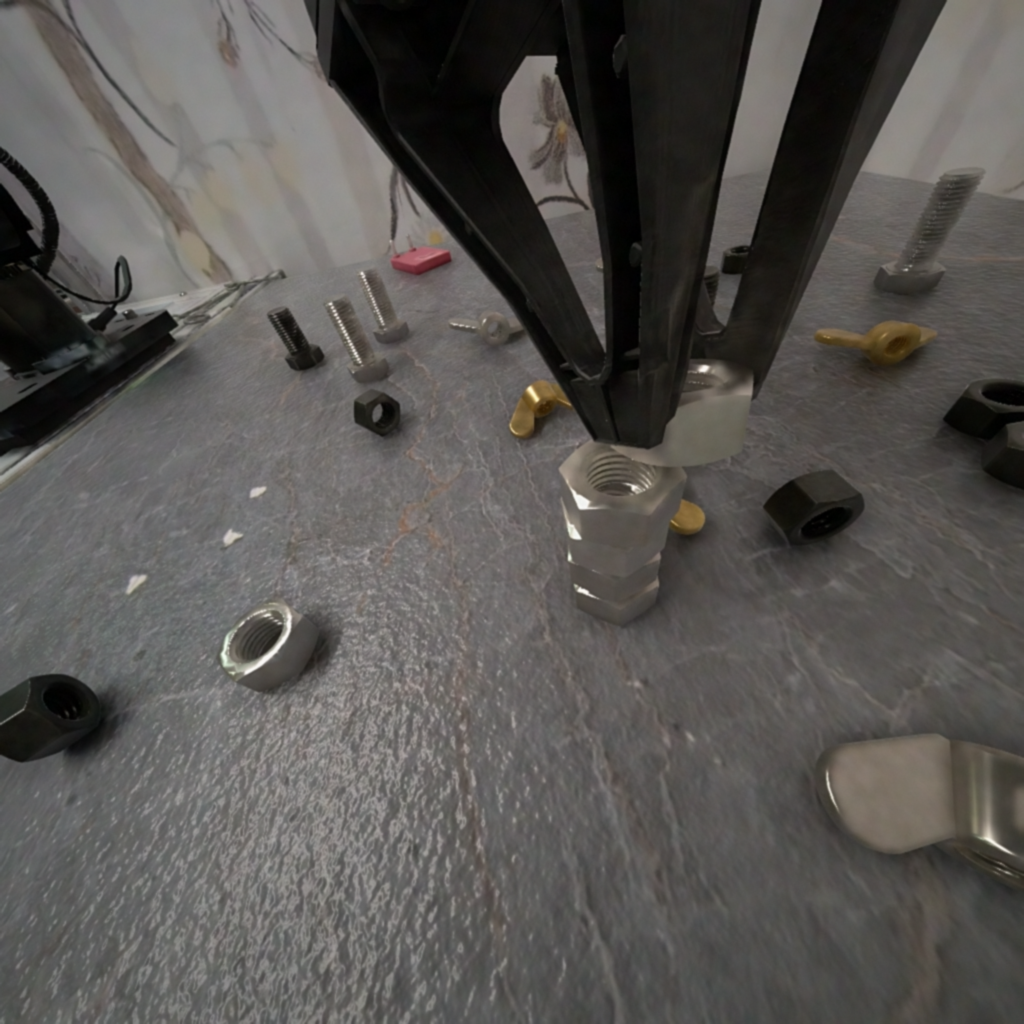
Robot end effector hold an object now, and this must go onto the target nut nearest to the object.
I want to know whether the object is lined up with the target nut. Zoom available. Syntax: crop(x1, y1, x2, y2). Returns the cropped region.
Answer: crop(460, 240, 850, 630)
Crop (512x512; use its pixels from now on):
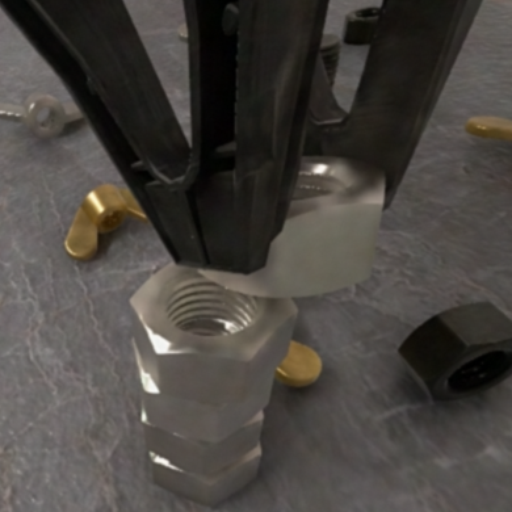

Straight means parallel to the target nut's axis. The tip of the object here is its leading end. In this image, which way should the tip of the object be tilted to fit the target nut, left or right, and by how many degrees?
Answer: Left, 4.6 degrees

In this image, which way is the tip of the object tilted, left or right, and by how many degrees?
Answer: Right, 4.6 degrees

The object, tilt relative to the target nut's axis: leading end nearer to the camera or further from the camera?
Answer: Nearer

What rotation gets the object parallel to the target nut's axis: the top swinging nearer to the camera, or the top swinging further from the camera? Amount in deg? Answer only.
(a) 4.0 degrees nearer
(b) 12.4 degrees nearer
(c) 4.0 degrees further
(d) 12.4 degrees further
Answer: b

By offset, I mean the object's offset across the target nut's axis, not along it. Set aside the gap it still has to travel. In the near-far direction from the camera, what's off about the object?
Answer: It's too far from the camera.

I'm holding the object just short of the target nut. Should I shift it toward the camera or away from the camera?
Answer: I should shift it toward the camera.
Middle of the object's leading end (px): [283, 262]
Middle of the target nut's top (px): [210, 297]
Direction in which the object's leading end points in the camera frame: [0.18, 0.81, 0.56]
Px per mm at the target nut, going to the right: 6.3
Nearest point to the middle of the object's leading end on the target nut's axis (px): [210, 280]
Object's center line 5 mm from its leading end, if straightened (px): [287, 236]
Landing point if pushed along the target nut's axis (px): [279, 280]
